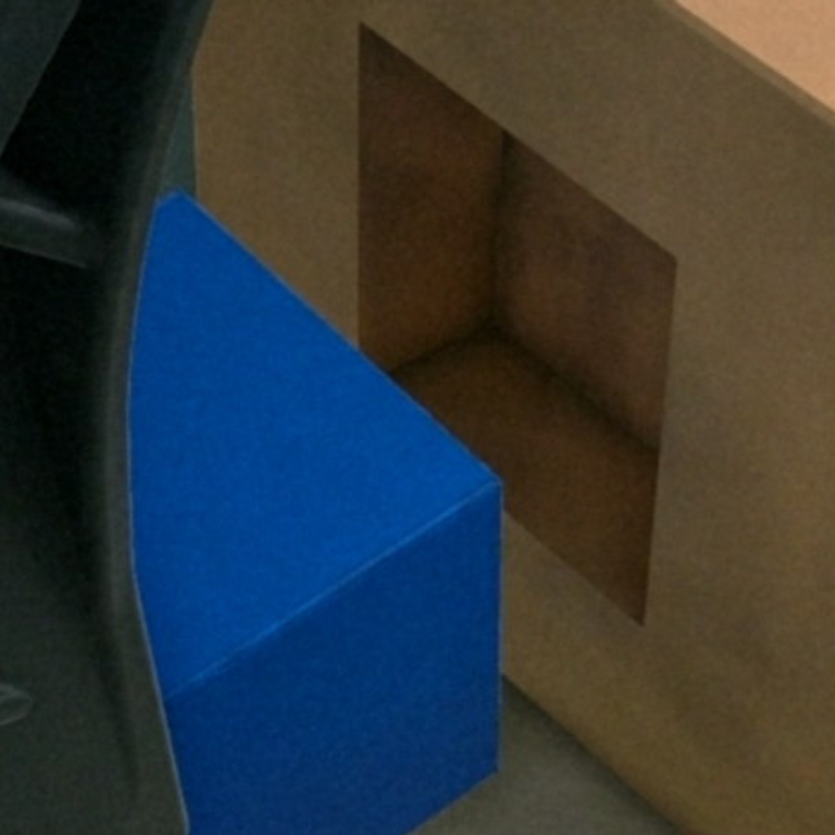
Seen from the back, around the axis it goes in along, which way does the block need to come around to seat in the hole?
Counterclockwise

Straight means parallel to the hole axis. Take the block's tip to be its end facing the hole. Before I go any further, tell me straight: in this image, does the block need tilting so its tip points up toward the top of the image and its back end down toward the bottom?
No

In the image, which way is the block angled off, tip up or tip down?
Tip up

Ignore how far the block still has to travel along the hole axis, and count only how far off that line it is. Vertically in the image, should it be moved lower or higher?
Higher

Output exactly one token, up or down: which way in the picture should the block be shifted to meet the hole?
up

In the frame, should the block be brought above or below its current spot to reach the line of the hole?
Above

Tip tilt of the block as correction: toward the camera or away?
As correction, the tip should be tilted 4.6° away from the camera.
